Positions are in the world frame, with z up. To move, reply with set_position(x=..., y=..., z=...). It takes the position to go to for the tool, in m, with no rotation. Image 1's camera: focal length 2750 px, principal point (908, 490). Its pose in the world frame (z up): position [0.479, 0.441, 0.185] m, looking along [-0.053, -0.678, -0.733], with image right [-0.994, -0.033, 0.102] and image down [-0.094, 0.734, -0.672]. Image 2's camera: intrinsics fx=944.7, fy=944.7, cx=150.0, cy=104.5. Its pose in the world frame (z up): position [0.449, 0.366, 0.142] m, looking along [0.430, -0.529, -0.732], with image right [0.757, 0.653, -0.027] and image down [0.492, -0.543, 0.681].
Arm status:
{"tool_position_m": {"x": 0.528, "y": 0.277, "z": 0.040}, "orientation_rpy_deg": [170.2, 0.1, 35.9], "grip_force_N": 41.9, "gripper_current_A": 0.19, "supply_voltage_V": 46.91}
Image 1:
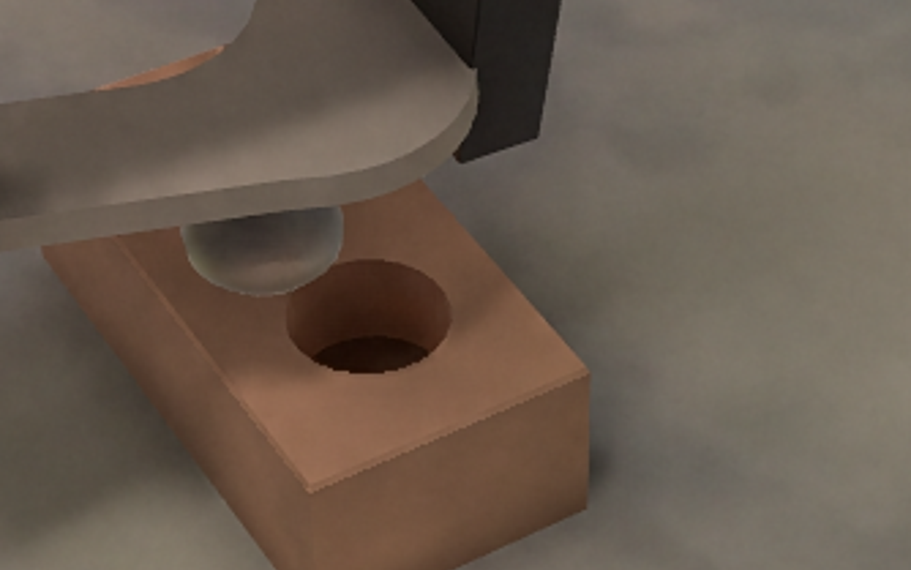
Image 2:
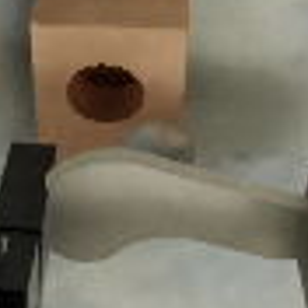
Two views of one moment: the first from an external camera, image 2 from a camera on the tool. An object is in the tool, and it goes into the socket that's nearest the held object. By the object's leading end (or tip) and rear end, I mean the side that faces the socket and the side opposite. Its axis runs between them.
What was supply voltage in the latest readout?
46.91 V
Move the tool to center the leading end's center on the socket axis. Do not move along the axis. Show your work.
Now at {"x": 0.528, "y": 0.277, "z": 0.040}
Move by {"x": -0.006, "y": -0.008, "z": 0.000}
x: 0.528 - 0.006 = 0.522
y: 0.277 - 0.008 = 0.269
z: 0.040 + 0.000 = 0.040
Answer: set_position(x=0.522, y=0.269, z=0.040)
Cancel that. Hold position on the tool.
set_position(x=0.528, y=0.277, z=0.040)
